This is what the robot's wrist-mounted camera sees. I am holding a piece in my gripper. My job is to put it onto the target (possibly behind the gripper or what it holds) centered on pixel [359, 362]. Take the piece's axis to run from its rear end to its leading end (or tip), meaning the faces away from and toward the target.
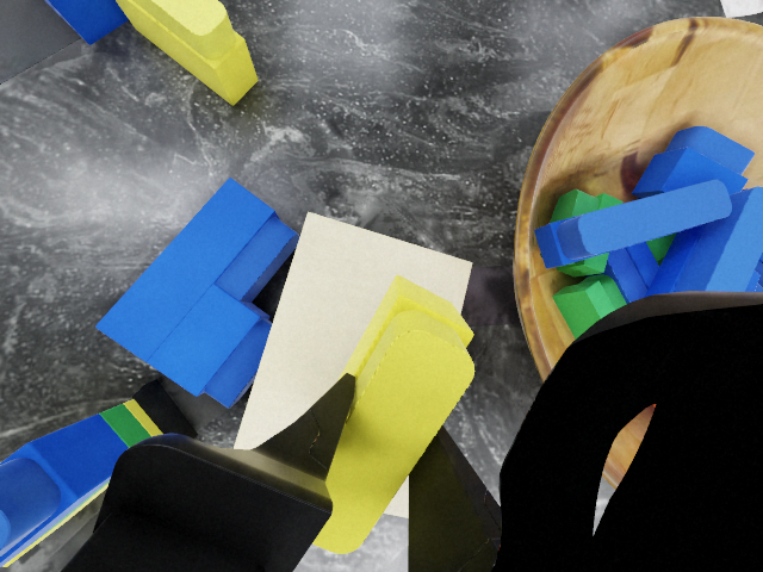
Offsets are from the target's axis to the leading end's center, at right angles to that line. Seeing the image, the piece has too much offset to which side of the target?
The right
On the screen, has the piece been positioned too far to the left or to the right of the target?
It has been positioned too far to the right.
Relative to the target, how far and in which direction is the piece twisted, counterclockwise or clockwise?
It's twisted 12° clockwise.
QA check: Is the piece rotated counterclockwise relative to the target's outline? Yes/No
No
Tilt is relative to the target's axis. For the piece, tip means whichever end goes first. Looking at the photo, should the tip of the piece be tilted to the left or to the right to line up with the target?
To the left.
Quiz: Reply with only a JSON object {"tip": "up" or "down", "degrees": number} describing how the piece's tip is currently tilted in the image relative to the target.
{"tip": "up", "degrees": 19}
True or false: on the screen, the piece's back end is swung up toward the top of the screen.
False
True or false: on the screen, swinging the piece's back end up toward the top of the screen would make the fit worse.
False
